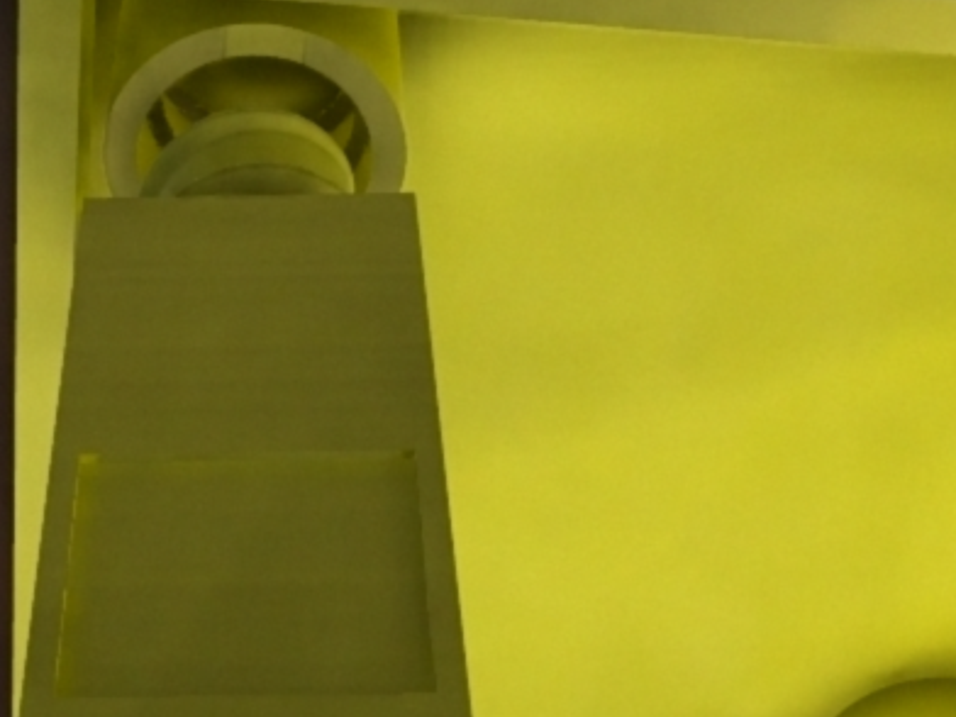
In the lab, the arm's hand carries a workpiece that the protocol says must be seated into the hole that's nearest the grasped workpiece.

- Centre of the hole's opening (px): (254, 159)
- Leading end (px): (254, 188)
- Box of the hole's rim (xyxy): [137, 54, 372, 256]
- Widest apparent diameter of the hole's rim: 236 px
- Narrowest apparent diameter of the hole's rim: 201 px
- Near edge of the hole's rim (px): (257, 54)
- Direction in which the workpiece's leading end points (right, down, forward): [0.01, -0.65, 0.76]
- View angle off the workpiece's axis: 31 deg
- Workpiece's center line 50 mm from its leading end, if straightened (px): (245, 516)
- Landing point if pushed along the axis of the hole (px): (255, 163)
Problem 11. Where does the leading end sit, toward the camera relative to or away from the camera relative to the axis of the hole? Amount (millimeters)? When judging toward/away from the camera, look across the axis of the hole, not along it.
Away, 0.4 mm
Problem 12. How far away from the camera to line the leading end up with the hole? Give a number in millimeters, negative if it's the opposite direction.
-0.4
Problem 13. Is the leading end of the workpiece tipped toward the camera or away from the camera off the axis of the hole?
Away
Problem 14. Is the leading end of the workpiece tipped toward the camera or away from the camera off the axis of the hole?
Away
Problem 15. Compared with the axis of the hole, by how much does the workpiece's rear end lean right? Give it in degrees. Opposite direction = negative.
+1
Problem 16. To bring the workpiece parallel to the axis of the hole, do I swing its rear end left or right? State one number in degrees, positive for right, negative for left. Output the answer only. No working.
-1
